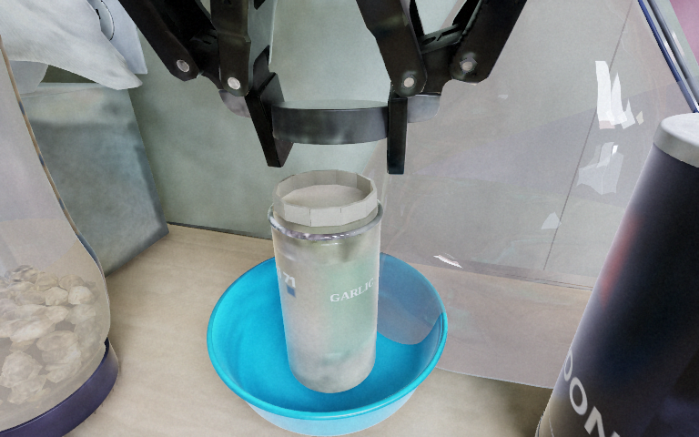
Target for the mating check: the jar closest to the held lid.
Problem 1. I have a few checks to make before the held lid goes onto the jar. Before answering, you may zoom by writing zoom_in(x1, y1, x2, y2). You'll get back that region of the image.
zoom_in(210, 70, 430, 290)
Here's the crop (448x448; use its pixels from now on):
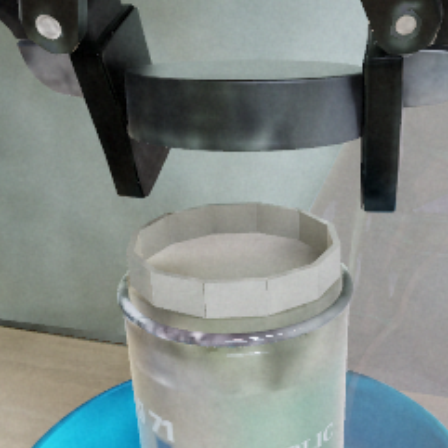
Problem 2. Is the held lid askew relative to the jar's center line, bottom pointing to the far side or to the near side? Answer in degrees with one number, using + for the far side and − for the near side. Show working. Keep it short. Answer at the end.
Bottom at (248, 129)
10 mm back along its center line: (247, 80)
If it were straight, that would be at (247, 80)
The difference has a component of 0.7 px to the far side
At about 0.88 px/mm, that's 0.7 / 0.88 = 0.8 mm
Its rear end leans asin(0.8 / 10) = 5° that way, so its bottom points to the near side
Answer: -5
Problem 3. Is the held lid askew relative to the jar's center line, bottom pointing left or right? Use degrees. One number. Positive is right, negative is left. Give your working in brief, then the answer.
Bottom at (248, 129)
10 mm back along its center line: (247, 80)
If it were straight, that would be at (247, 80)
The difference has a component of 0.6 px right
At about 4.87 px/mm, that's 0.6 / 4.87 = 0.1 mm
Its rear end leans asin(0.1 / 10) = 1° that way, so its bottom points left
Answer: -1
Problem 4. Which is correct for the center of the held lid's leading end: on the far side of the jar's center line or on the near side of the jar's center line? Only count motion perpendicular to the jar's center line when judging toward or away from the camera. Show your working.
Bottom at (248, 129), jar at (234, 237)
Gap along the axis ≈ 18.9 mm
Pushed straight on, it lands at (251, 213)
Its miss has a component of 23.0 px to the far side
Scale that way ≈ 1.68 px/mm
Offset = 23.0 / 1.68 = 13.7 mm
Answer: Far side
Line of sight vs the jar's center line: 68 degrees
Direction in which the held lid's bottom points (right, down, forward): [0.00, 0.92, 0.39]
